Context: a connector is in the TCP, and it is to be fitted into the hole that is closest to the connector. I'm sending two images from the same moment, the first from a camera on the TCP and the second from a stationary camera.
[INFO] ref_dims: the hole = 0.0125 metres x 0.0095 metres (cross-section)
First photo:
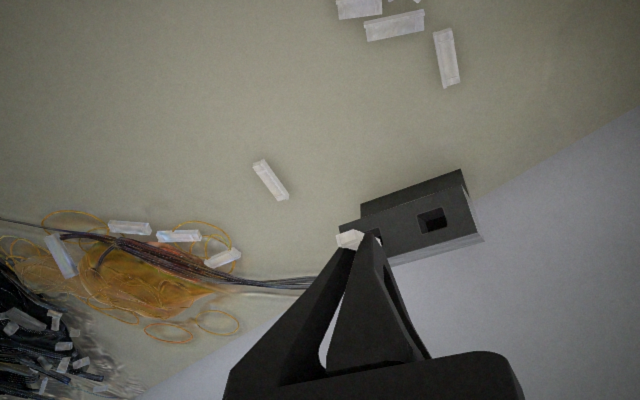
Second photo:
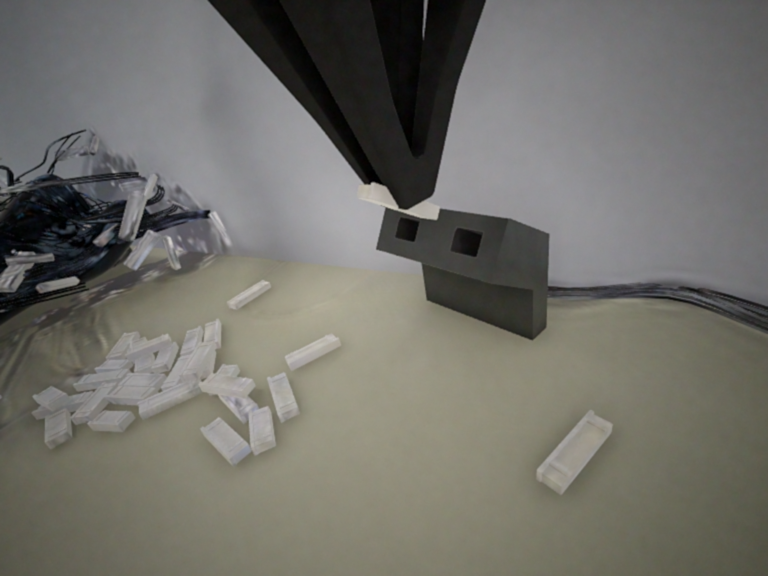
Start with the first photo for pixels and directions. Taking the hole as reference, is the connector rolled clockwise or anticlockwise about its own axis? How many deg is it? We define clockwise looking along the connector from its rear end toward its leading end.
1° anticlockwise
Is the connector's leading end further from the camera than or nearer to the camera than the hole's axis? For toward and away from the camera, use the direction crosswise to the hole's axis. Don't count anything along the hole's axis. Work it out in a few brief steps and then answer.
The first photo: leading end at [373, 246], hole at [369, 240]
The second photo: leading end at [430, 212], hole at [466, 242]
Let g be the gap along the axis, d the offset away from the first photo's camera, and s the offset downward in the first photo
s ≈ 2.2 mm
In the first photo it looks -2.6 mm out along the axis: 0.37 g + 0.93 d - 0.01 s = -2.6
In the second photo it looks 14.9 mm out along the axis: 0.58 g - 0.68 d - 0.44 s = 14.9
Solving: g = 16.4 mm, d = -9.3 mm
So: Nearer
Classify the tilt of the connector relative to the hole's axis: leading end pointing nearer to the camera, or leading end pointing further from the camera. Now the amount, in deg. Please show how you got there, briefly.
Leading end at [373, 246]
30 mm back along its center line: [346, 238]
If it were straight, that would be at [346, 237]
The difference has a component of 0.3 px nearer to the camera
At about 2.38 px/mm, that's 0.3 / 2.38 = 0.1 mm
Its rear end leans asin(0.1 / 30) = 0° that way
So: 0°
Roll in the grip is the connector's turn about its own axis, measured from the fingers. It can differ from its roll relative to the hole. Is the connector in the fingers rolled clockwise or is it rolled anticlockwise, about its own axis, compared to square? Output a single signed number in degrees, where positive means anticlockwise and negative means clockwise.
1
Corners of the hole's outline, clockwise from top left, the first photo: [356, 234], [378, 227], [383, 245], [360, 252]
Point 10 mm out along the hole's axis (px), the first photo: [362, 237]
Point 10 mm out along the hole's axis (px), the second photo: [450, 237]
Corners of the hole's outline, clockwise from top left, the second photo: [456, 227], [483, 232], [476, 257], [449, 251]
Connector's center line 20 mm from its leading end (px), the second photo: [390, 199]
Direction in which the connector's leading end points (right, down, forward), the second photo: [0.72, 0.08, 0.69]
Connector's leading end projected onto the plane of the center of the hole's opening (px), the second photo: [457, 221]
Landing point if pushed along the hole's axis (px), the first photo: [385, 250]
